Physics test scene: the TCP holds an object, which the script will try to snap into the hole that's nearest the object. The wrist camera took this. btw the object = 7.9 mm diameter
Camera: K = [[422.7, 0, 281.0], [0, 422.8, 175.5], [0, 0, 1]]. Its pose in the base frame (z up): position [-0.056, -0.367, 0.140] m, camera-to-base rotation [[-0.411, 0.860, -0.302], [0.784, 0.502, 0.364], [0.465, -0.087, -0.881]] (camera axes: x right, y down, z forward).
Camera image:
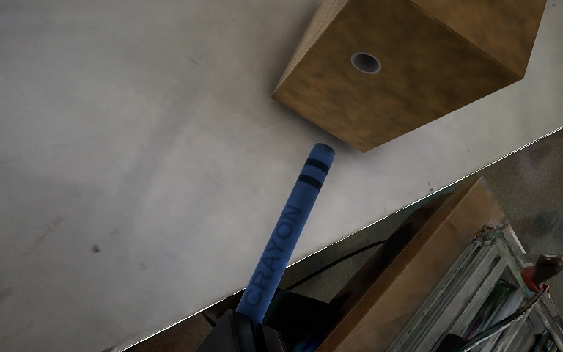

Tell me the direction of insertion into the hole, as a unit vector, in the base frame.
[-1.00, 0.00, 0.00]
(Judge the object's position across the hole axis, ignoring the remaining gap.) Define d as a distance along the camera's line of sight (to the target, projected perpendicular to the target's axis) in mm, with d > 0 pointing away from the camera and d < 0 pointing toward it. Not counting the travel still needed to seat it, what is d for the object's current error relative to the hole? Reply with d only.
5.2
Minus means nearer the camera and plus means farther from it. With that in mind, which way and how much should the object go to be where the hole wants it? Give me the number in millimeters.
-5.2 mm
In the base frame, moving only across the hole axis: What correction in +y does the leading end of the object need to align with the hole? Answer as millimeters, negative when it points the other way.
-1.7
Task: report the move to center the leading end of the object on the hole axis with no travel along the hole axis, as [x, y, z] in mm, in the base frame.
[0.0, -1.7, 5.0]
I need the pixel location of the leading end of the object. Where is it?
(325, 148)
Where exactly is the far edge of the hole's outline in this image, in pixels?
(362, 70)
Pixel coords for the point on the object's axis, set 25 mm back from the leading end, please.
(293, 217)
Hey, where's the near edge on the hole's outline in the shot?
(369, 55)
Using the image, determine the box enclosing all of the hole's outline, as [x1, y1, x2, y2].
[353, 54, 378, 72]
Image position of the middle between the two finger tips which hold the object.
(231, 345)
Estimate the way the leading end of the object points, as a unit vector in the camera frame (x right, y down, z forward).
[0.42, -0.86, 0.30]
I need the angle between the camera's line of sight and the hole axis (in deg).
54
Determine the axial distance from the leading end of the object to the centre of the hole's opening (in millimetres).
31.5
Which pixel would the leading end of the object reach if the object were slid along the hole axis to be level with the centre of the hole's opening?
(360, 71)
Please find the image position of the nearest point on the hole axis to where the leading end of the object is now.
(330, 143)
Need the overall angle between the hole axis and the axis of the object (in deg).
0
